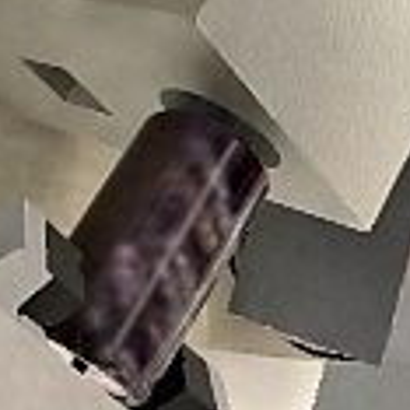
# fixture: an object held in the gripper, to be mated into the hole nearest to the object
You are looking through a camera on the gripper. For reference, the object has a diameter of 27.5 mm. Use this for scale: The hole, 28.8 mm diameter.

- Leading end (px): (209, 151)
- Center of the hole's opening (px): (219, 129)
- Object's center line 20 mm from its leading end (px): (158, 234)
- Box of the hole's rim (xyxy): [158, 88, 280, 168]
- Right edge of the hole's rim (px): (279, 165)
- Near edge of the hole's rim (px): (230, 110)
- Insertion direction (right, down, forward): [0.51, -0.82, 0.25]
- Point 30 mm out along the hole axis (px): (144, 253)
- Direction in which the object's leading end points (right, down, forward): [0.50, -0.76, 0.42]
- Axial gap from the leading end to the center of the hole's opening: 7.6 mm
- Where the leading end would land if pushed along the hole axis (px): (228, 119)
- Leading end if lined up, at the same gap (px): (200, 160)

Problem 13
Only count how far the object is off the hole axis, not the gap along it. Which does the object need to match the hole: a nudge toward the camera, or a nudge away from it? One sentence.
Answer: It needs a nudge away from the camera.

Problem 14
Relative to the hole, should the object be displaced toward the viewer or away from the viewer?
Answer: Away from the viewer

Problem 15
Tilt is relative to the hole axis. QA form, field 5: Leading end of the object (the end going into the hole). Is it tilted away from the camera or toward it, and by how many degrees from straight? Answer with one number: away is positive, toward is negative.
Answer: 10.7°

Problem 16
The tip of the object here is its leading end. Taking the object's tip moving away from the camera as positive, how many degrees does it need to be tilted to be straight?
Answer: -10.7°
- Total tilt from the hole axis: 10.7°
